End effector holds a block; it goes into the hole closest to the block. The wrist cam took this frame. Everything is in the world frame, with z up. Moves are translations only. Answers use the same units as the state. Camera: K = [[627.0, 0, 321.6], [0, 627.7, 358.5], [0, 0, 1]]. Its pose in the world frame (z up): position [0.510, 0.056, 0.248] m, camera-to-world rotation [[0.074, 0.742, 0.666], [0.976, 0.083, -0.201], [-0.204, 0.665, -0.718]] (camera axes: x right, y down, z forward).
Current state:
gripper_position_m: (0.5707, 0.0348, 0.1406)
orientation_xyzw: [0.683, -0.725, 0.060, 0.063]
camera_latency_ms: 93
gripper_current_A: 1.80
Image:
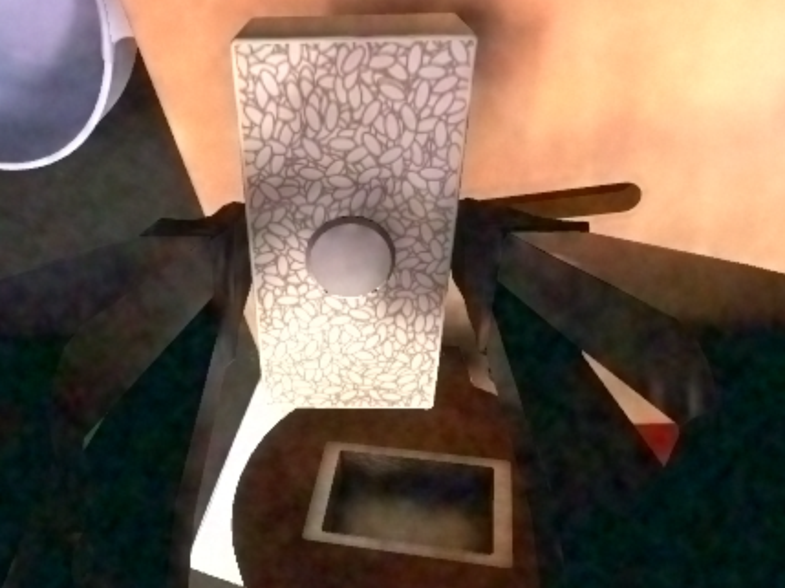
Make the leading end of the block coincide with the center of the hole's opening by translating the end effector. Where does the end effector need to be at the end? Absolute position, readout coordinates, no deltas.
(0.5926, 0.0505, 0.1551)
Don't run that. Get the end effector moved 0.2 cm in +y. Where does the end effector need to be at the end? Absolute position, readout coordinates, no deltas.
(0.5707, 0.0368, 0.1406)
